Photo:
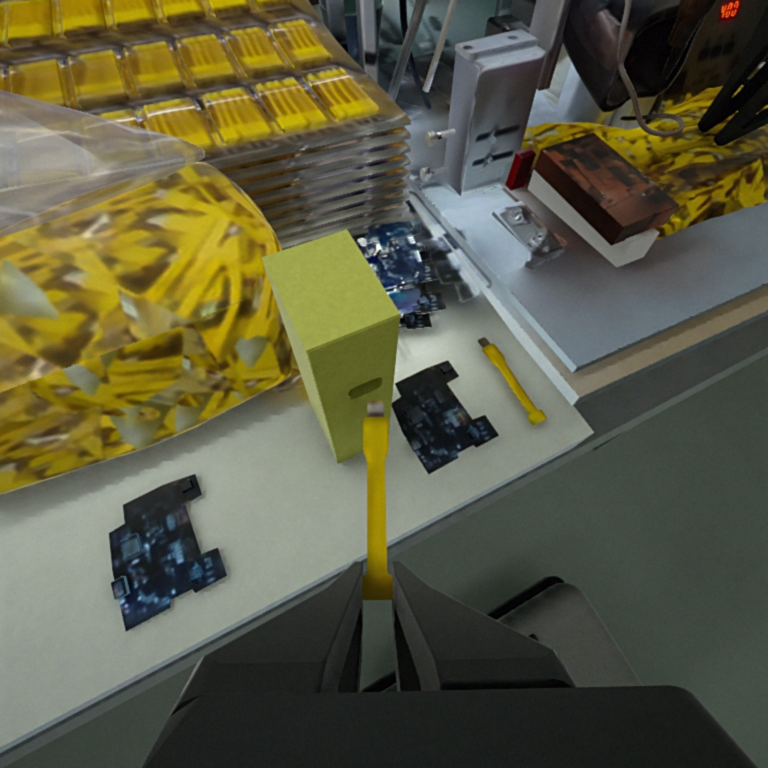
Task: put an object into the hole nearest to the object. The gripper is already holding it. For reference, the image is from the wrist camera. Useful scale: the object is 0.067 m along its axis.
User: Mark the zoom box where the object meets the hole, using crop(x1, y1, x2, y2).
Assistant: crop(300, 330, 490, 520)
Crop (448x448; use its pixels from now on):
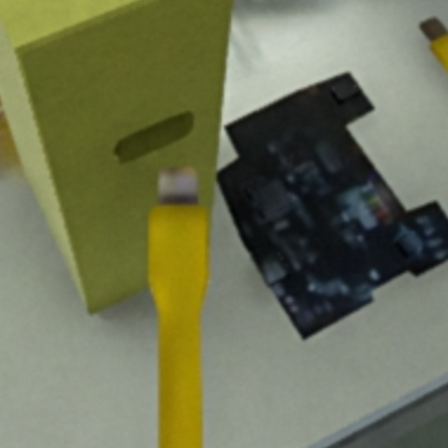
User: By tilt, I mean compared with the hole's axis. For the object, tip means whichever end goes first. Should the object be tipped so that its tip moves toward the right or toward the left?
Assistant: Its tip should move toward the left.
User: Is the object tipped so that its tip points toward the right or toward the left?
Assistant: Its tip points toward the right.
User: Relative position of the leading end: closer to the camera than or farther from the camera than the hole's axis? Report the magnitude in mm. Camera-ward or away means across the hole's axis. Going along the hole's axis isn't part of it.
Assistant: 7.2 mm closer
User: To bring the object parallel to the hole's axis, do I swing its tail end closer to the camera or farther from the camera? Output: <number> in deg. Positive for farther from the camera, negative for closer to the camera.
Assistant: 5
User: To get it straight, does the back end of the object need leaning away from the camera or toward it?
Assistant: Away from the camera
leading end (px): (178, 168)
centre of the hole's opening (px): (154, 137)
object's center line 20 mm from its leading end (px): (179, 288)
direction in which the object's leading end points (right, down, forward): [-0.02, -0.89, 0.45]
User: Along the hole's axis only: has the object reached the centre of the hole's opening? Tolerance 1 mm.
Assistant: no
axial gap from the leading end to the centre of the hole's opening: 10.1 mm
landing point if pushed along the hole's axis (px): (151, 119)
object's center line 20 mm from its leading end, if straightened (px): (234, 275)
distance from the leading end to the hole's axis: 7.3 mm
